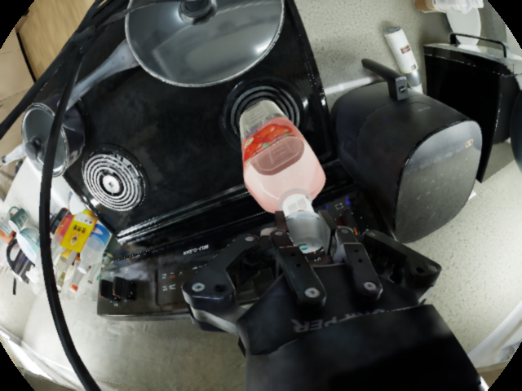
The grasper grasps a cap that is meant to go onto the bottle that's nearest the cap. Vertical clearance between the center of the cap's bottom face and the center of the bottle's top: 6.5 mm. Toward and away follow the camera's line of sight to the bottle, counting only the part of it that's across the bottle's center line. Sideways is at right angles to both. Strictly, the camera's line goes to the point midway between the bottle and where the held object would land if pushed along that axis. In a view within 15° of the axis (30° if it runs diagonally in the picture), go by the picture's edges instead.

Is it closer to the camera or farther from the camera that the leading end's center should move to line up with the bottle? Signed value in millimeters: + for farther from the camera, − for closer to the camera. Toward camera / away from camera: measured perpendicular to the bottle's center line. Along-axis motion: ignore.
5.6

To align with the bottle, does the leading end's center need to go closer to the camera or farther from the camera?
farther

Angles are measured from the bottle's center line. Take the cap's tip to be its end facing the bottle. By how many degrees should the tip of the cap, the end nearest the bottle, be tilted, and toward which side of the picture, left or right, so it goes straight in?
10° to the left

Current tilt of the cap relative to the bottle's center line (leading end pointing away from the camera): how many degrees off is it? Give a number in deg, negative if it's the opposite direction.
-11

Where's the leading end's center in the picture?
[301, 220]

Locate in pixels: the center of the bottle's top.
[301, 219]

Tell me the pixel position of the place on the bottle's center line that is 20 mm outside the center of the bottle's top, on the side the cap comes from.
[307, 237]

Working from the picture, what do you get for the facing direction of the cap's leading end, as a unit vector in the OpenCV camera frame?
[0.00, -0.78, 0.62]

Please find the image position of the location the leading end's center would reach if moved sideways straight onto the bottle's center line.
[303, 225]

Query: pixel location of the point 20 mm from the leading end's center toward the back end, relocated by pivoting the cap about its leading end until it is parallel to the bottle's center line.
[307, 239]

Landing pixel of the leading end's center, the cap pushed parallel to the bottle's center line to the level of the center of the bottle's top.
[299, 215]
